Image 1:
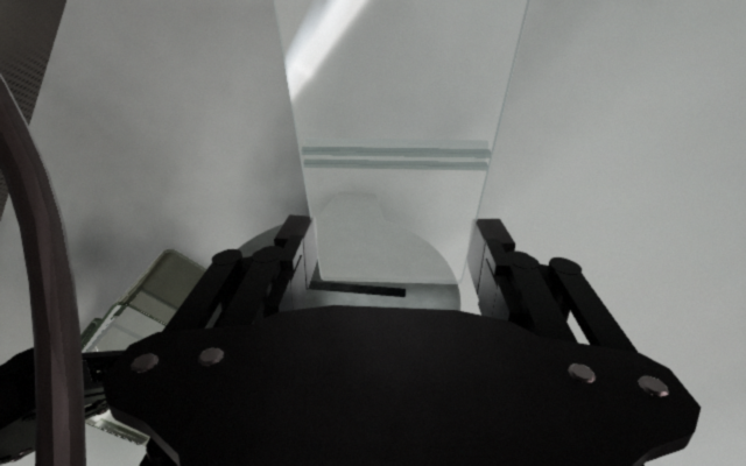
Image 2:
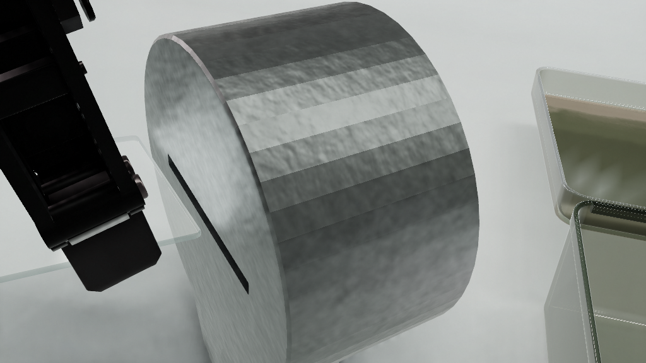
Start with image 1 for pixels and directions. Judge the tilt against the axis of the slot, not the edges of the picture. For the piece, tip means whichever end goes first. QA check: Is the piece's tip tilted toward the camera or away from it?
The tip is tilted 7° away from the camera.
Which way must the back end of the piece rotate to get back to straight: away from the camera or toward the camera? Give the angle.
Away from the camera, 7°
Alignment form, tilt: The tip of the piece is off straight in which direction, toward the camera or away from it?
The tip is off straight by 7° away from the camera.
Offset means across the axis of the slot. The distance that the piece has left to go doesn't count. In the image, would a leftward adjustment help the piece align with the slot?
Yes
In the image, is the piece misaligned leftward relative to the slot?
No
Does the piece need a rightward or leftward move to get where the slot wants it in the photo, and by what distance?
Leftward, 21.2 mm
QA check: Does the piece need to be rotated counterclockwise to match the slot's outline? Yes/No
No
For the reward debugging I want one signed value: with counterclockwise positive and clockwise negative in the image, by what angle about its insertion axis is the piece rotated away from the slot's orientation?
4°
